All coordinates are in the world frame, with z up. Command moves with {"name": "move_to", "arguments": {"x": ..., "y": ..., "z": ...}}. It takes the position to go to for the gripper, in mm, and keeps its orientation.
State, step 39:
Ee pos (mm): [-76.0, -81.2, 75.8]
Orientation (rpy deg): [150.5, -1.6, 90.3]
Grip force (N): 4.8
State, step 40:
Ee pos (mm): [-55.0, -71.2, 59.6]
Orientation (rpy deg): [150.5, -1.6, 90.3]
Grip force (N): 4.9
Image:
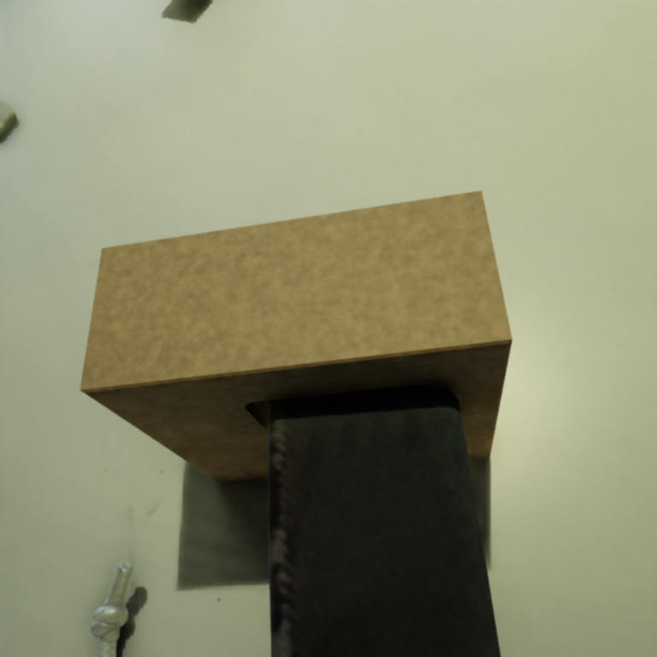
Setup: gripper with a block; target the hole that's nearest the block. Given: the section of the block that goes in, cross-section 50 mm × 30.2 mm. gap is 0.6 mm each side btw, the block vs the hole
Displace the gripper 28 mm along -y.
{"name": "move_to", "arguments": {"x": -55.0, "y": -99.2, "z": 59.6}}
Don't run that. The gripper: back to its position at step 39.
{"name": "move_to", "arguments": {"x": -76.0, "y": -81.2, "z": 75.8}}
